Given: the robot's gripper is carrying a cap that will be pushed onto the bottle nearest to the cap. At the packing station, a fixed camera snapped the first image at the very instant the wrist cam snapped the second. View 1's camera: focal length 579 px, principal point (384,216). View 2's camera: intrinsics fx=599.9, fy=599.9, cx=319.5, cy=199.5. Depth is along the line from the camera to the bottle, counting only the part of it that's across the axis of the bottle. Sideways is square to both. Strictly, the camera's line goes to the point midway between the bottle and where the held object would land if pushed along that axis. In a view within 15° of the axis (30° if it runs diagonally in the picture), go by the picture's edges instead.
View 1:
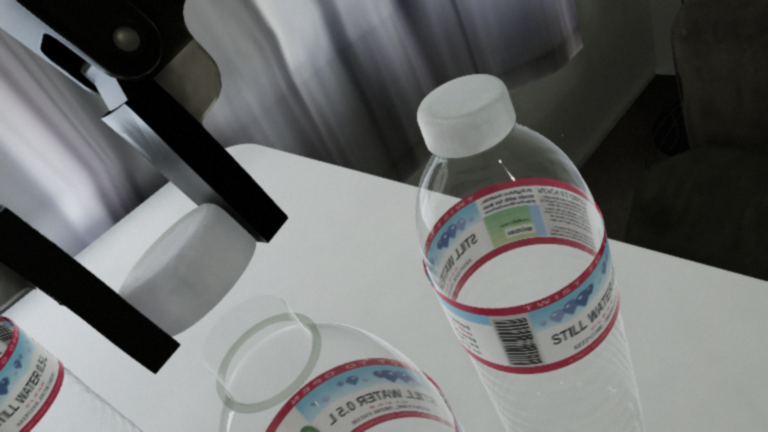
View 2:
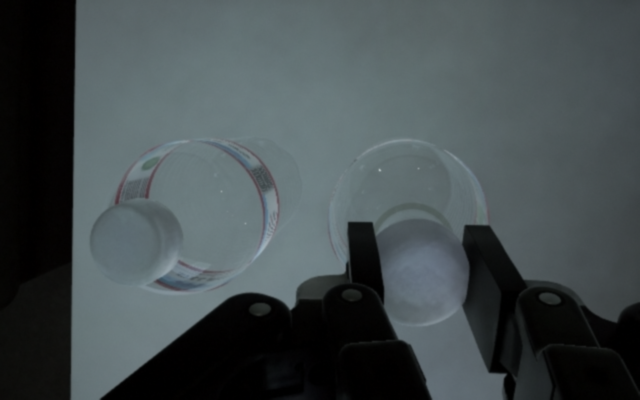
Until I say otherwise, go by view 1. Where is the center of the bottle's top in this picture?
(245,332)

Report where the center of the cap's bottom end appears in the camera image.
(207,283)

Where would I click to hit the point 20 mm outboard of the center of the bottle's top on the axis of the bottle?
(196,274)

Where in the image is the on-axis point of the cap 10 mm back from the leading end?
(172,253)

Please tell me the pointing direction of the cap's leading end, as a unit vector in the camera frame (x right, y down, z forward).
[0.61, 0.68, 0.41]

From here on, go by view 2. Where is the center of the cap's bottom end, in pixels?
(414,263)

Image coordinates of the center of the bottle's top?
(413,252)

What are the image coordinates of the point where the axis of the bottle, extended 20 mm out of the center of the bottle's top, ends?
(416,267)

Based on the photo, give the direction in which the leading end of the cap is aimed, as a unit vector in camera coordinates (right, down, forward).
[0.01, -0.39, 0.92]

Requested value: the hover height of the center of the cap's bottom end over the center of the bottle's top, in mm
16.6

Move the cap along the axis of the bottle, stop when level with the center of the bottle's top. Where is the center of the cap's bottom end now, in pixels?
(411,251)

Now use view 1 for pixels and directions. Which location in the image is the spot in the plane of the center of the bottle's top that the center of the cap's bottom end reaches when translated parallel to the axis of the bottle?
(247,331)

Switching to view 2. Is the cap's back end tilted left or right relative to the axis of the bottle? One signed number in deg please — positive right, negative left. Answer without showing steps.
5.4

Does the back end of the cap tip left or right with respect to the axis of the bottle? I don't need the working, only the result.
right

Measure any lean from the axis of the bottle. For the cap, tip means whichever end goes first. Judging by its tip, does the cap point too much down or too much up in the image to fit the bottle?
up

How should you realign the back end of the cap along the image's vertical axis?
Tilt it up
